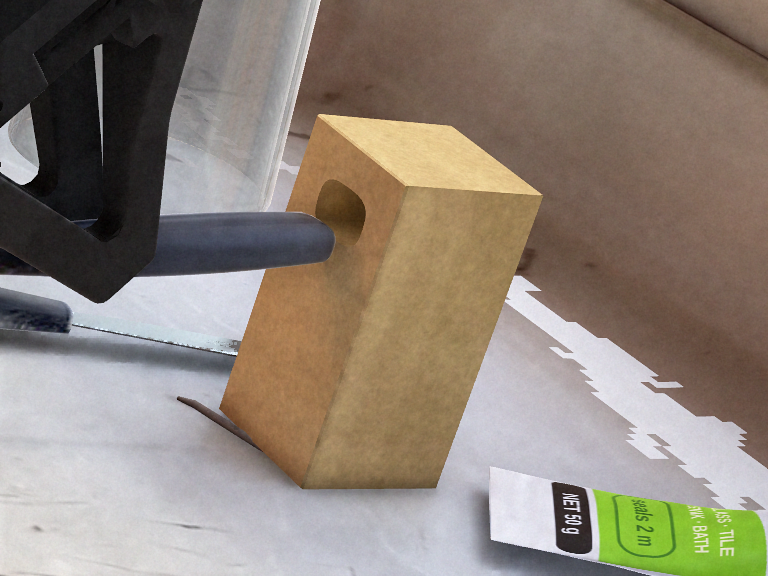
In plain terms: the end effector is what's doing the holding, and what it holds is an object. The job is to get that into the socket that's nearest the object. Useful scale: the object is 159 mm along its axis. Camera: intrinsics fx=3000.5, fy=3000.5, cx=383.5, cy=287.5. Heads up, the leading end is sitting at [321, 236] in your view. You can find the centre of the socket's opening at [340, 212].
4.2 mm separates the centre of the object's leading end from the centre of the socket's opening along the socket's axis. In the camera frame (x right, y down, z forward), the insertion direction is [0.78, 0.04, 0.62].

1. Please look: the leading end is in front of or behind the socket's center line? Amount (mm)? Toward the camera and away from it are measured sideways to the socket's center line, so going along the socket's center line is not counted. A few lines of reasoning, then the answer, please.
Leading end at [321, 236], socket at [340, 212]
Gap along the axis ≈ 4.2 mm
Pushed straight in, it lands at [338, 237]
Its miss has a component of 0.6 px away from the viewer
Scale that way ≈ 3.11 px/mm
Offset = 0.6 / 3.11 = 0.2 mm
=> behind, 0.2 mm

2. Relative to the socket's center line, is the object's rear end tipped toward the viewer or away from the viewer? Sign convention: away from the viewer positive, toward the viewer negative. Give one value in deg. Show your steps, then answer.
If it were straight, the object would be seen about 53° from end-on
It's seen about 44° from end-on
Its rear end leans 53 - 44 = 9° toward the viewer, so its leading end points away from the viewer
=> -9
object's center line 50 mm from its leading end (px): [131, 248]
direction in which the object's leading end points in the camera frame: [0.68, -0.06, 0.73]
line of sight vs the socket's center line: 52°
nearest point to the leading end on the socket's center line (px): [323, 211]
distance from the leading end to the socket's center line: 4.8 mm
